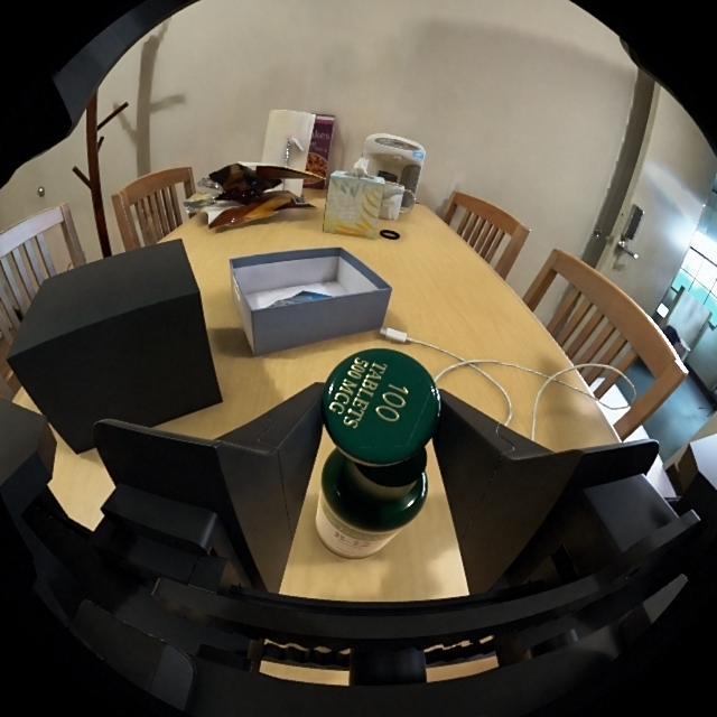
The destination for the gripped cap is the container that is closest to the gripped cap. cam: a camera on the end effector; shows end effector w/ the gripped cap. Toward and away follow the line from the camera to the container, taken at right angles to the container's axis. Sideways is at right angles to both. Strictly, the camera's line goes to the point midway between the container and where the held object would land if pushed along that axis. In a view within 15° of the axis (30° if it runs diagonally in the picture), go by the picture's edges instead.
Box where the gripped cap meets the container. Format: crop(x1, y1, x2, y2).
crop(290, 370, 470, 550)
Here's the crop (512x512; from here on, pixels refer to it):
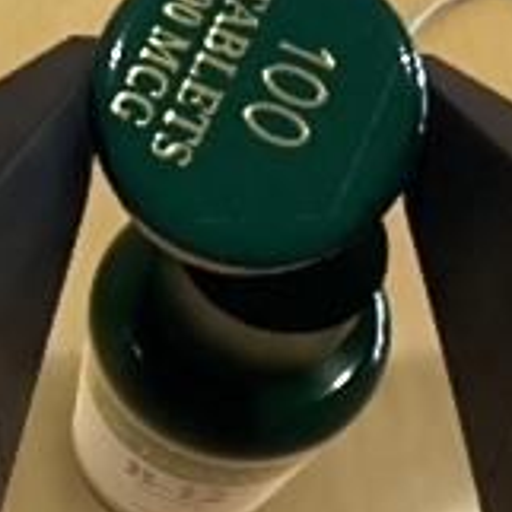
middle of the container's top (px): [284, 233]
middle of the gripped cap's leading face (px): [248, 126]
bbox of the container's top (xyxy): [173, 144, 390, 334]
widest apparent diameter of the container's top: 223 px
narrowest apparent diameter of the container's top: 184 px
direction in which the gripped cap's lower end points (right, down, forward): [-0.02, 0.41, 0.91]
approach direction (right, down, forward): [-0.16, 0.74, 0.65]
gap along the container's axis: 11.7 mm
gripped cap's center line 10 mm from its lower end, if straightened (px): [264, 78]
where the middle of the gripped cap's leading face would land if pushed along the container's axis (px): [231, 176]

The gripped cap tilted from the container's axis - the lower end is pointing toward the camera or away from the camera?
away

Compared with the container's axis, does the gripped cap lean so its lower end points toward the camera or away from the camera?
away

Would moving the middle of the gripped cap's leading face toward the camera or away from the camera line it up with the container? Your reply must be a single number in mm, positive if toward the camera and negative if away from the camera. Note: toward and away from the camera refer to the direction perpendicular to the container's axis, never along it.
5.8

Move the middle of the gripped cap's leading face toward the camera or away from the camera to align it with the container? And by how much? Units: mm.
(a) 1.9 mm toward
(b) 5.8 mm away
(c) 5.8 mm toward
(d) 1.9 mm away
c
